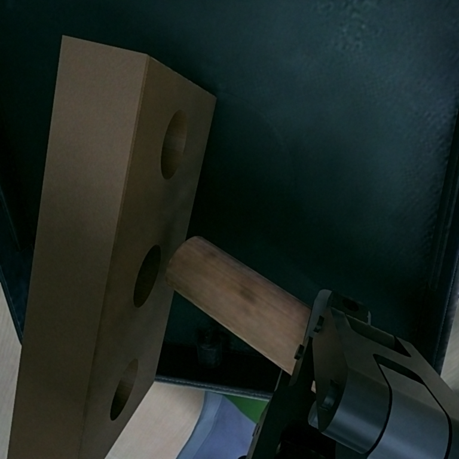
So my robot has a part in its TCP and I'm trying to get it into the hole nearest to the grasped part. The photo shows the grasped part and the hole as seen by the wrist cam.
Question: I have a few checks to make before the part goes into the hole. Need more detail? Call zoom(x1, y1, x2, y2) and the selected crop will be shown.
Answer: zoom(70, 110, 350, 390)
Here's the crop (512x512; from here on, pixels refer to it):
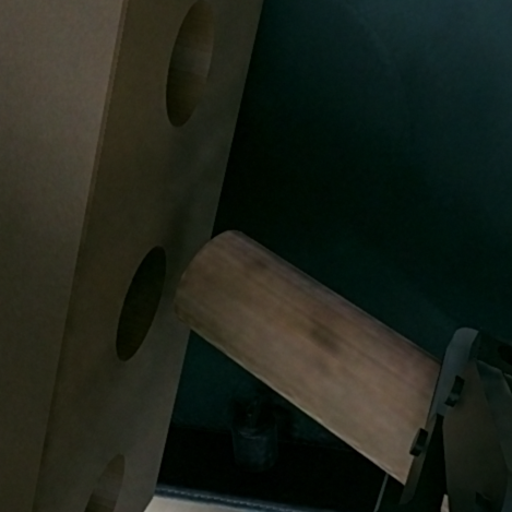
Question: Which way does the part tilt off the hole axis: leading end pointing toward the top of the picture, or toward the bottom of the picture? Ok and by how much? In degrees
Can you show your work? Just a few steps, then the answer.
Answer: Leading end at (208, 274)
50 mm back along its center line: (369, 384)
If it were straight, that would be at (396, 329)
The difference has a component of 60.7 px toward the bottom of the picture
At about 4.18 px/mm, that's 60.7 / 4.18 = 14.5 mm
Its tail end leans asin(14.5 / 50) = 17° that way, so its leading end points toward the top of the picture
Answer: 17 degrees up
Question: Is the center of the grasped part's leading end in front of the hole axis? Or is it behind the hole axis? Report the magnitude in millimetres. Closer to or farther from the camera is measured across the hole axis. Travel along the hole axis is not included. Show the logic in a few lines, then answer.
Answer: Leading end at (208, 274), hole at (142, 303)
Gap along the axis ≈ 11.6 mm
Pushed straight in, it lands at (166, 261)
Its miss has a component of 9.8 px away from the viewer
Scale that way ≈ 1.09 px/mm
Offset = 9.8 / 1.09 = 9.0 mm
Answer: 9.0 mm behind
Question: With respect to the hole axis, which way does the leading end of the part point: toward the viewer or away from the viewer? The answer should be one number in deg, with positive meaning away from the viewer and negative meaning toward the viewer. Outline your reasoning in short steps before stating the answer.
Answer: If it were straight, the part would be seen about 78° from end-on
It's seen about 66° from end-on
Its tail end leans 78 - 66 = 12° toward the viewer, so its leading end points away from the viewer
Answer: 12
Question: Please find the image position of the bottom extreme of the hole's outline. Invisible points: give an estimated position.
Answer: (123, 361)
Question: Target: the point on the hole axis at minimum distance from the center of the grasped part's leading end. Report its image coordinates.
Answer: (186, 316)
